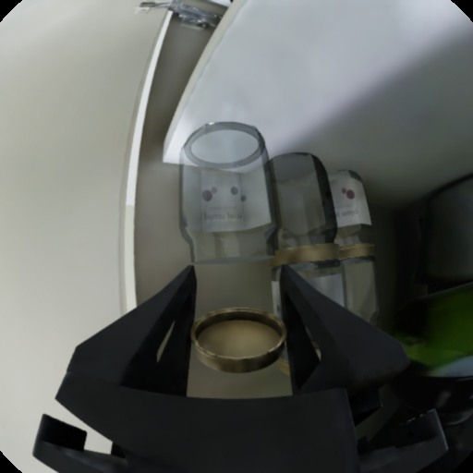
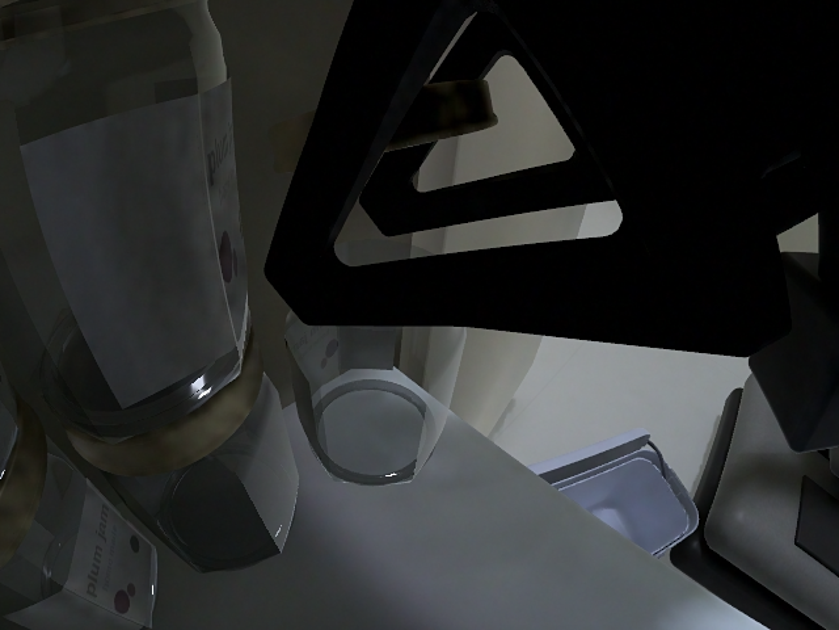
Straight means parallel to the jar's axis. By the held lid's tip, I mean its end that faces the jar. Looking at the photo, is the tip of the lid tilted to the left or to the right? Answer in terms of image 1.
To the right.
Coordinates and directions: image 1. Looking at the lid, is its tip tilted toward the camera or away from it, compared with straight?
toward
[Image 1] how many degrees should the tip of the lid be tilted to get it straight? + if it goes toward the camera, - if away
-19°
